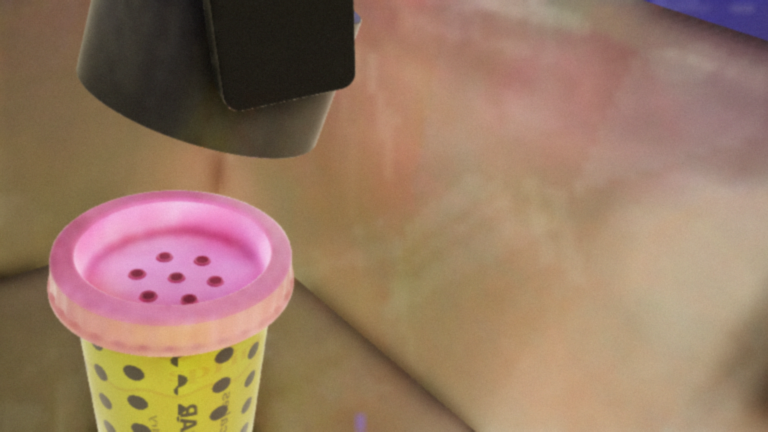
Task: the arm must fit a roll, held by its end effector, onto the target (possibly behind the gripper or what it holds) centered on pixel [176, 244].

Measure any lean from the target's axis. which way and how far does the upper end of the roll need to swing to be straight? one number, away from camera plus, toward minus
-3°
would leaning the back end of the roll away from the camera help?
no
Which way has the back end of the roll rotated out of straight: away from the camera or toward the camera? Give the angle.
Away from the camera, 3°
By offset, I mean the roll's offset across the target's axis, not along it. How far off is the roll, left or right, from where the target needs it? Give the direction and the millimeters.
5.3 mm right
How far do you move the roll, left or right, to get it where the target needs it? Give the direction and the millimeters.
5.3 mm left
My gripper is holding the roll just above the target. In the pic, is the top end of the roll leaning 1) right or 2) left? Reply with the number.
1
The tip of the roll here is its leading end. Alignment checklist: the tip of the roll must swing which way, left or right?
right
